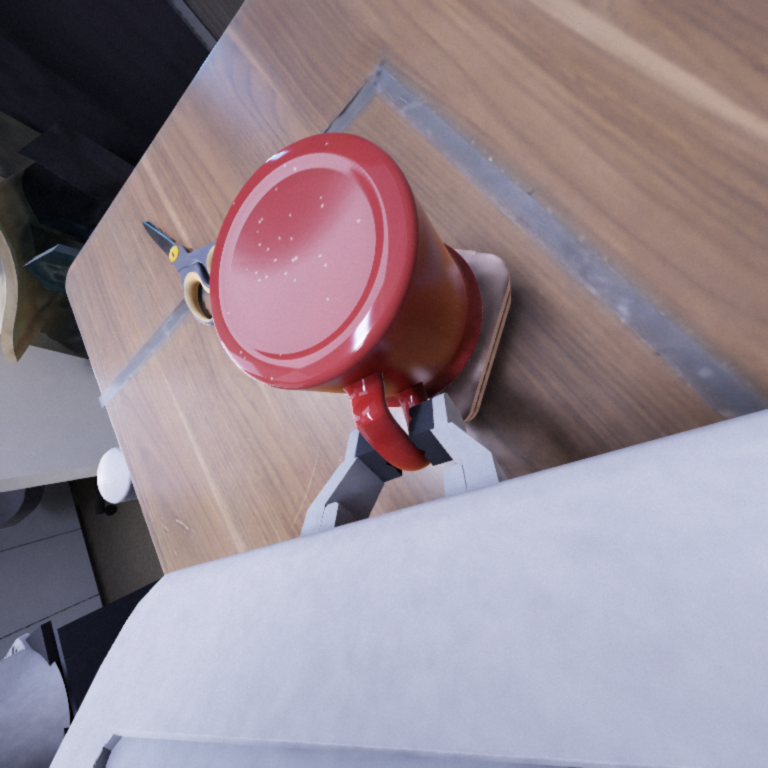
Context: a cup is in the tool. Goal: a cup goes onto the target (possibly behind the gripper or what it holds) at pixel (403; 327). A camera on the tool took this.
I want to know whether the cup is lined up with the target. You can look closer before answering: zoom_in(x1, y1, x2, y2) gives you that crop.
zoom_in(210, 100, 610, 500)
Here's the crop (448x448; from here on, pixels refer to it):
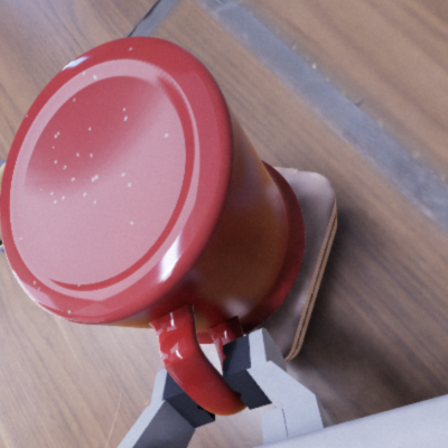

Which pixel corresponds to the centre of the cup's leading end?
(205, 248)

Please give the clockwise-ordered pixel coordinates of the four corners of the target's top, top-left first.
(168, 164), (328, 182), (274, 361), (128, 313)

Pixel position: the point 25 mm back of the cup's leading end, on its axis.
(181, 233)

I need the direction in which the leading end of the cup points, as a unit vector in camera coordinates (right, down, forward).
[0.43, 0.06, 0.90]

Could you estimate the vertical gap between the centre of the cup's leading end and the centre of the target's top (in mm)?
15.3

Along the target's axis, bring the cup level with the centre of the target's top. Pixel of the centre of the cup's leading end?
(216, 255)

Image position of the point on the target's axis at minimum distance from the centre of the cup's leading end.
(206, 247)

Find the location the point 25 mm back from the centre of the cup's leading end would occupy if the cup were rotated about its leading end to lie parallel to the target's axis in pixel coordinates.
(184, 233)

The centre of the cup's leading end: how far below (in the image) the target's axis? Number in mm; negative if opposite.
0.1

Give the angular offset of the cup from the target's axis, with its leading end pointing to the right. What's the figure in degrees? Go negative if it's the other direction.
2

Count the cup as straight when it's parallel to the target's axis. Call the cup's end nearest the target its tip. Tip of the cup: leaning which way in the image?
Right

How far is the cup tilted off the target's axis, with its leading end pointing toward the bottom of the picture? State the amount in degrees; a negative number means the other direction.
0
